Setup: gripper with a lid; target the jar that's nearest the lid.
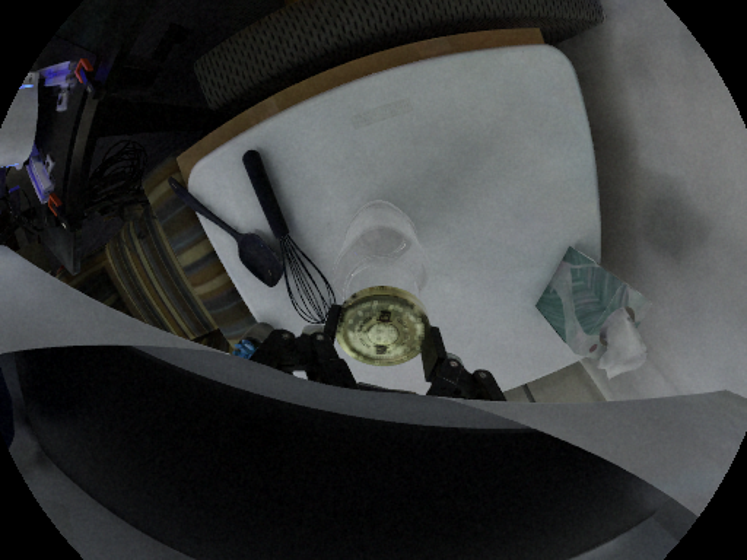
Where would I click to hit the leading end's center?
(382, 324)
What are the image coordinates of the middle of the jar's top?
(382, 298)
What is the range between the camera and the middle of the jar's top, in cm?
21.0 cm
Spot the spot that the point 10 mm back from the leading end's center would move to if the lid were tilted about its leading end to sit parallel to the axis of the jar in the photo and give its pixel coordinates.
(383, 333)
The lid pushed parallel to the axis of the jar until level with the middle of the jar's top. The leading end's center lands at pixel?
(382, 308)
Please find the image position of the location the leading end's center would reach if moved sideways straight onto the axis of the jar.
(382, 314)
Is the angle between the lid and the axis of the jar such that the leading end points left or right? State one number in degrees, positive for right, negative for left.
1.8
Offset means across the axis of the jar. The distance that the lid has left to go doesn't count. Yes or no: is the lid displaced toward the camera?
No
